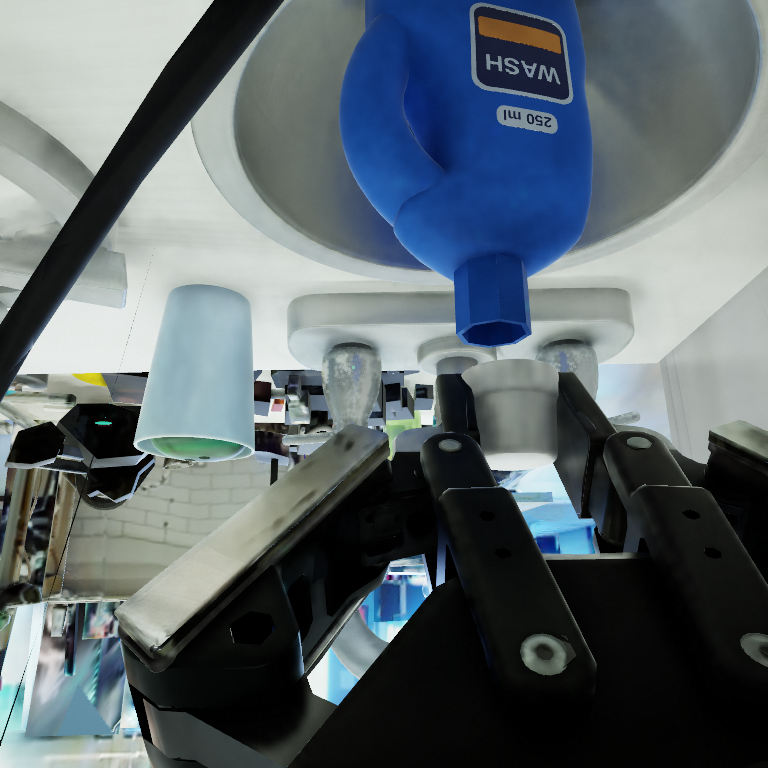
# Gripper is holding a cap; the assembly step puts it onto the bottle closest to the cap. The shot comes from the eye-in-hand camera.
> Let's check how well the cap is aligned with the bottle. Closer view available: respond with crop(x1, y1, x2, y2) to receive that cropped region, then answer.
crop(350, 230, 610, 490)
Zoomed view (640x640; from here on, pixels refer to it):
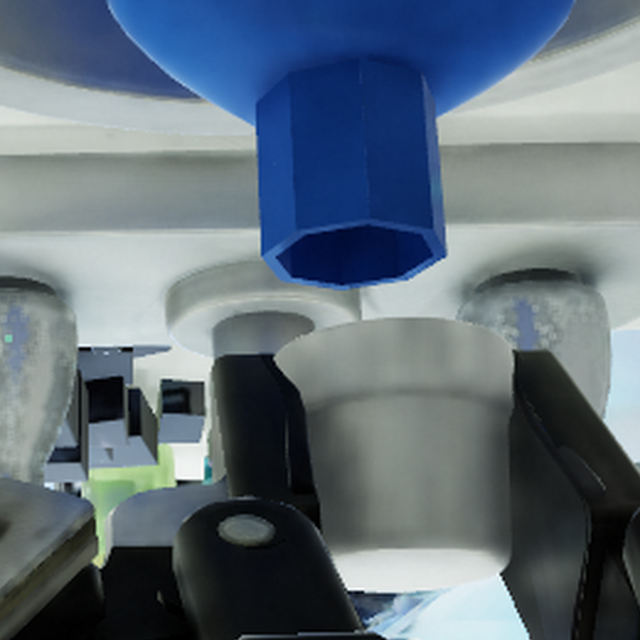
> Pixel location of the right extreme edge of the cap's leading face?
(512,352)
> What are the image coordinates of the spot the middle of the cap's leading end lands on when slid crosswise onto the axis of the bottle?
(361,361)
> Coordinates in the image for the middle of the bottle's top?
(354,257)
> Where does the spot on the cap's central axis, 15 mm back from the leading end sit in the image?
(398,496)
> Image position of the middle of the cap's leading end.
(389,360)
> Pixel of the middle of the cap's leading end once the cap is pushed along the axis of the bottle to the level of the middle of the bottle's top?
(381,255)
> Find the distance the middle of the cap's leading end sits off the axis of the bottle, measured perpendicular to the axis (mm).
3.0
